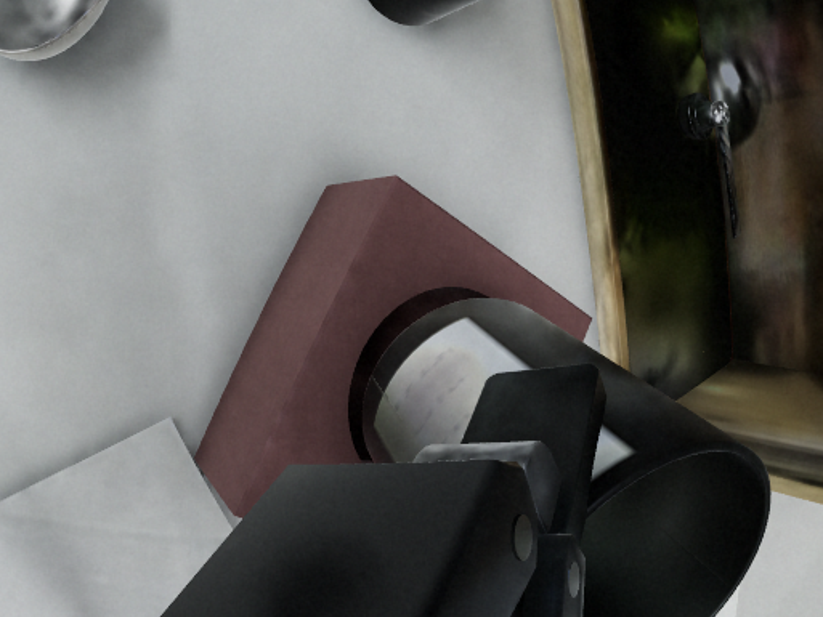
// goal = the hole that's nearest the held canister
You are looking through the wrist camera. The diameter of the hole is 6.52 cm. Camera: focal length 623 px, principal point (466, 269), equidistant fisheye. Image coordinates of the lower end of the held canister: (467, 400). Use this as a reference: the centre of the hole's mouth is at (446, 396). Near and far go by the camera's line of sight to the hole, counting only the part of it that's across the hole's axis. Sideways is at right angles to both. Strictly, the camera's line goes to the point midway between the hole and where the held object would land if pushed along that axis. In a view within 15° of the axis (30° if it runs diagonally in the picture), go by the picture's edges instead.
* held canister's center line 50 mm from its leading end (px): (558, 498)
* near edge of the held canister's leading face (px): (374, 361)
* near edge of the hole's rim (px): (356, 361)
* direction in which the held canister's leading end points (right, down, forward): [-0.40, -0.27, 0.88]
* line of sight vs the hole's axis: 38°
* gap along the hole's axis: 10.2 mm
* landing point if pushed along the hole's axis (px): (446, 392)
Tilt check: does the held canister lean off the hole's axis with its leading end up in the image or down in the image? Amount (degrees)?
up, 16°
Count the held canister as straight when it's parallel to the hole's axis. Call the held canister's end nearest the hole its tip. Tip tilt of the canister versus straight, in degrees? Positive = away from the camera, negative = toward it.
+6°
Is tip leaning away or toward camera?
away
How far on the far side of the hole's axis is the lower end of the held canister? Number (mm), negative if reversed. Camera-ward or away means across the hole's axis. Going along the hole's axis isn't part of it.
-0.7
